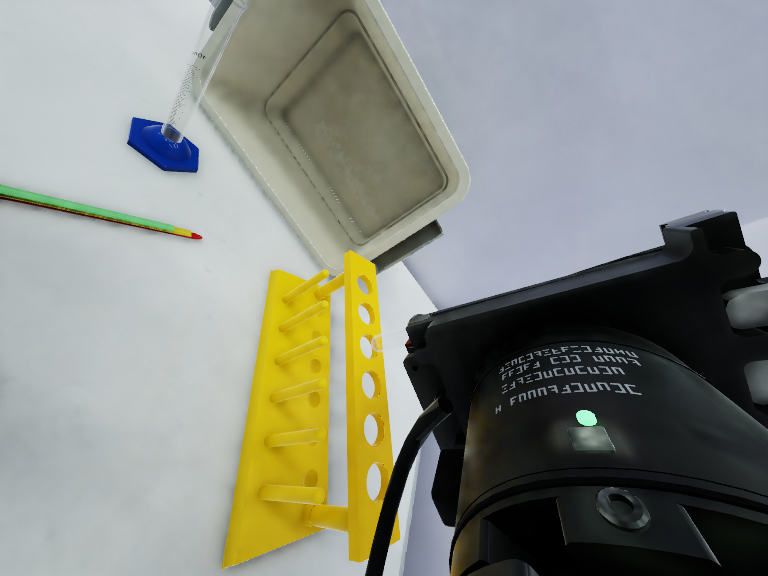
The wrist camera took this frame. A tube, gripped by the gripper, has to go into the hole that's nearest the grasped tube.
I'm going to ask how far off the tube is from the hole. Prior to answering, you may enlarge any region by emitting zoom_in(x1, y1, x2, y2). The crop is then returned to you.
zoom_in(320, 300, 420, 400)
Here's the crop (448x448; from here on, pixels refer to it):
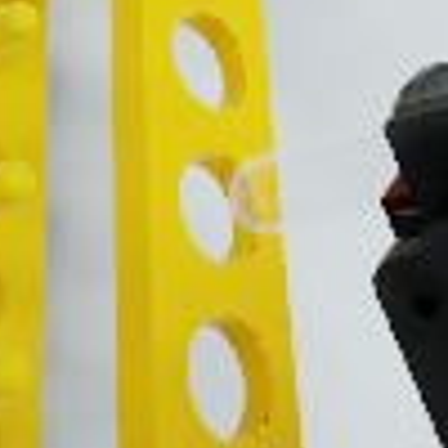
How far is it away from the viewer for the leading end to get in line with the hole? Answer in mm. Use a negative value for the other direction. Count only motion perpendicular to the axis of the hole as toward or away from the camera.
-0.2
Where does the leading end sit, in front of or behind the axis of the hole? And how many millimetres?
behind, 0.2 mm
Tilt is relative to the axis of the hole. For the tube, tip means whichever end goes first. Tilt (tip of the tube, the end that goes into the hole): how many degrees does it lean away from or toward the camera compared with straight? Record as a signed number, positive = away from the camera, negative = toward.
-5°
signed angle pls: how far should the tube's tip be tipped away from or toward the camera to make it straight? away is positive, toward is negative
+5°
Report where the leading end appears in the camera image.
x=236, y=201
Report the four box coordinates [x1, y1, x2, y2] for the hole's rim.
[180, 152, 258, 264]
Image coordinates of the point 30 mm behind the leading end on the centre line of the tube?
x=367, y=169
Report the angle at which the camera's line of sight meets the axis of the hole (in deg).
50°
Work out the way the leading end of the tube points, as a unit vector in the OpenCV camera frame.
[-0.83, 0.31, 0.47]
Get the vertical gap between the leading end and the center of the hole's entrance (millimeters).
3.8 mm
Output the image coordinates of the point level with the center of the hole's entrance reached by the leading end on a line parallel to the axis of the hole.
x=221, y=207
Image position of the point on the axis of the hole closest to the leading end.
x=235, y=202
